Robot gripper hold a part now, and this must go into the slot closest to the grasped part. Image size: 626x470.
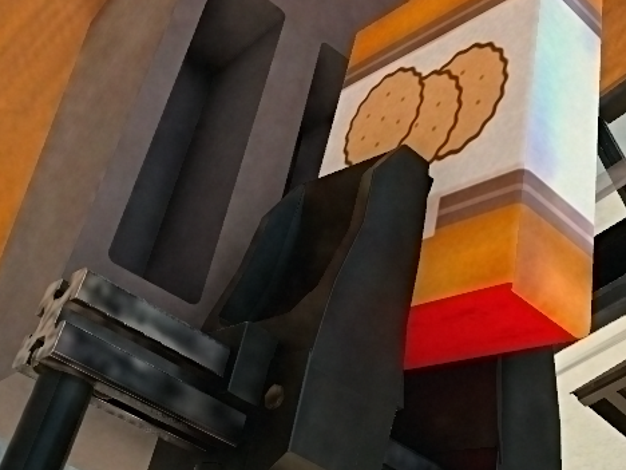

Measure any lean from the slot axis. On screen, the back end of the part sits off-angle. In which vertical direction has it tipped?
Down

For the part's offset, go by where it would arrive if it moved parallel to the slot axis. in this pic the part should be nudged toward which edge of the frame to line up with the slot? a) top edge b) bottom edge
a

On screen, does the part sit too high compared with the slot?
No

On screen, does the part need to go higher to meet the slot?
Yes

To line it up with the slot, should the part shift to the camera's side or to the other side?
the other side

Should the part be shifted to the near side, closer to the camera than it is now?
No

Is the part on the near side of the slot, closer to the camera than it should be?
Yes
